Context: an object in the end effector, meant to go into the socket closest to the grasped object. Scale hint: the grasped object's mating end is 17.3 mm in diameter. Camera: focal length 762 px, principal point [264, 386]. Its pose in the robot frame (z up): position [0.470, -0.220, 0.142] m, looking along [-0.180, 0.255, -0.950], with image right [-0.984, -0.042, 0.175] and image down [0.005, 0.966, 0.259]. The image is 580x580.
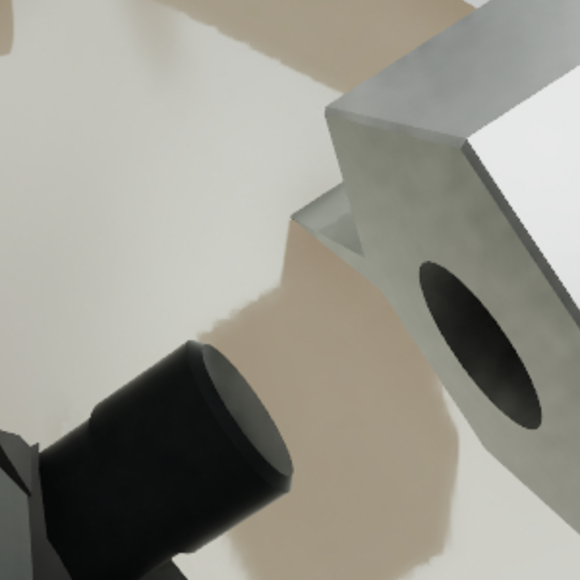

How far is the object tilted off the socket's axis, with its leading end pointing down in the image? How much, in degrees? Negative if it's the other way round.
0

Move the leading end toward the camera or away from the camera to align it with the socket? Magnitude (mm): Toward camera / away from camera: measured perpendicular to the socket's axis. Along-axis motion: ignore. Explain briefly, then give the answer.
Leading end at [248, 409], socket at [476, 346]
Gap along the axis ≈ 23.8 mm
Pushed straight in, it lands at [457, 273]
Its miss has a component of 24.8 px toward the camera
Scale that way ≈ 2.79 px/mm
Offset = 24.8 / 2.79 = 8.9 mm
Final answer: Away, 8.9 mm

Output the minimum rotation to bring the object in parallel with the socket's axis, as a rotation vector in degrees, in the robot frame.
[5, -8, -4]

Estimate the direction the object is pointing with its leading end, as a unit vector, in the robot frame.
[-0.78, -0.61, 0.16]

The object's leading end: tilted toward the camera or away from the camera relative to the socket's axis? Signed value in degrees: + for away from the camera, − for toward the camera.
-10

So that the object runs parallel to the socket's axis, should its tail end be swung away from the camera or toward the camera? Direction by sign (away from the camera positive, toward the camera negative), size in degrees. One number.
-10

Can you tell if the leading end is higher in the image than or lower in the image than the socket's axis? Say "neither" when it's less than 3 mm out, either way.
Higher

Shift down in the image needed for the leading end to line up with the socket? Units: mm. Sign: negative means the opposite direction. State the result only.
7.2
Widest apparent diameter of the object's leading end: 182 px
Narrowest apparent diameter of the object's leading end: 38 px
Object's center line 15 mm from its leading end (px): [125, 491]
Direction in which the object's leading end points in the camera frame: [0.82, -0.55, -0.17]
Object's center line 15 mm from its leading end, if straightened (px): [117, 494]
